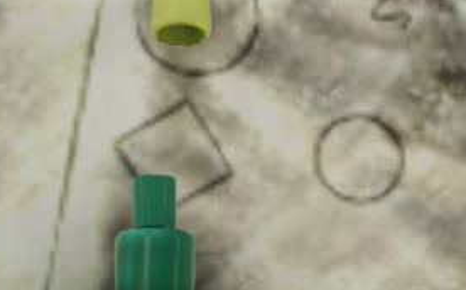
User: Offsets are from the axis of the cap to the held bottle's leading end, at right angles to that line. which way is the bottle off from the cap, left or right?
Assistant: left

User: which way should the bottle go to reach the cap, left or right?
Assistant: right

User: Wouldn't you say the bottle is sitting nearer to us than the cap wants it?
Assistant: No

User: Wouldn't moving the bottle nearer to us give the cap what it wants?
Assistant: Yes
